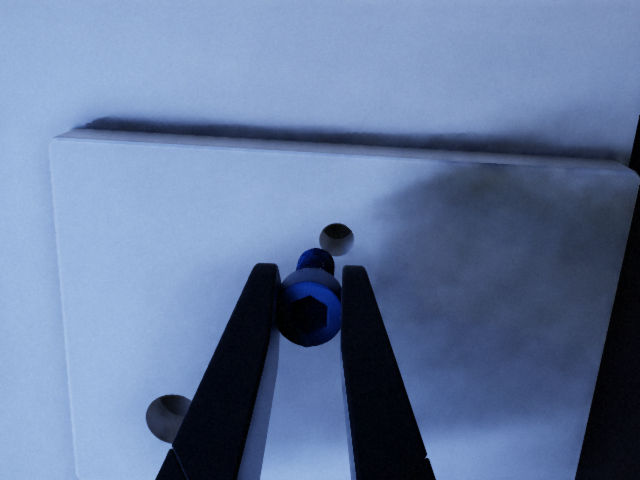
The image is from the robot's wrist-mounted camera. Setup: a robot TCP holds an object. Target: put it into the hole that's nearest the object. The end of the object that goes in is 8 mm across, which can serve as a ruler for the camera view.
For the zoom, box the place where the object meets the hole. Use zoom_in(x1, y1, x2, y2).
zoom_in(200, 180, 400, 380)
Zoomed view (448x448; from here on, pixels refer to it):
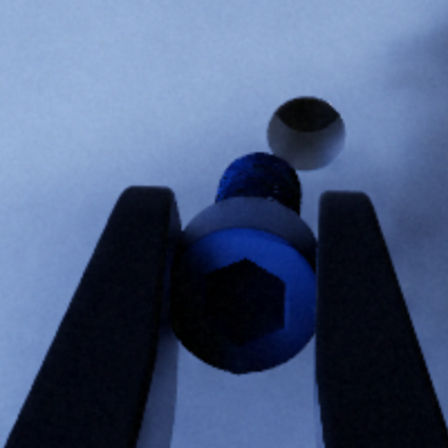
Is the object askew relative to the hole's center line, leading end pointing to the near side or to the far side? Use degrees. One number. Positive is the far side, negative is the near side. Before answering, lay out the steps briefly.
If it were straight, the object would be seen about 21° from end-on
It's seen about 18° from end-on
Its back end leans 21 - 18 = 3° to the near side, so its leading end points to the far side
=> 3
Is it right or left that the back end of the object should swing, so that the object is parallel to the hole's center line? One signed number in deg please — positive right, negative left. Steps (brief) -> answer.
Leading end at (260, 190)
20 mm back along its center line: (248, 264)
If it were straight, that would be at (250, 275)
The difference has a component of 2.7 px left
At about 11.86 px/mm, that's 2.7 / 11.86 = 0.2 mm
Its back end leans asin(0.2 / 20) = 1° that way, so its leading end points right
=> 1
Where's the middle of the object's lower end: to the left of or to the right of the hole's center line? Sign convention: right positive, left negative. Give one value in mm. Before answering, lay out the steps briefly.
Leading end at (260, 190), hole at (306, 134)
Gap along the axis ≈ 28.3 mm
Pushed straight in, it lands at (269, 102)
Its miss has a component of 39.0 px left
Scale that way ≈ 8.59 px/mm
Offset = 39.0 / 8.59 = 4.5 mm
=> -4.5
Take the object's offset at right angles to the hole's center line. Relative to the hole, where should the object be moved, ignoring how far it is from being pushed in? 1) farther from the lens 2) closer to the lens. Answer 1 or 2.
1
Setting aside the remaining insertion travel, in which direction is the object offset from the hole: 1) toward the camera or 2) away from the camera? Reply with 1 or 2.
1
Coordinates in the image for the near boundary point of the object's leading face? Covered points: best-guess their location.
(262, 150)
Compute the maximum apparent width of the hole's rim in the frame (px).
77 px
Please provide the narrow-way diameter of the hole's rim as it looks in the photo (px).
72 px
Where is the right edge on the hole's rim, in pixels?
(345, 137)
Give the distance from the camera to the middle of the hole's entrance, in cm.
16.9 cm
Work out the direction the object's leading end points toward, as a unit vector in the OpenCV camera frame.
[0.04, -0.28, 0.96]
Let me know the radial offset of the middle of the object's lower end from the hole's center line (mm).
5.8 mm
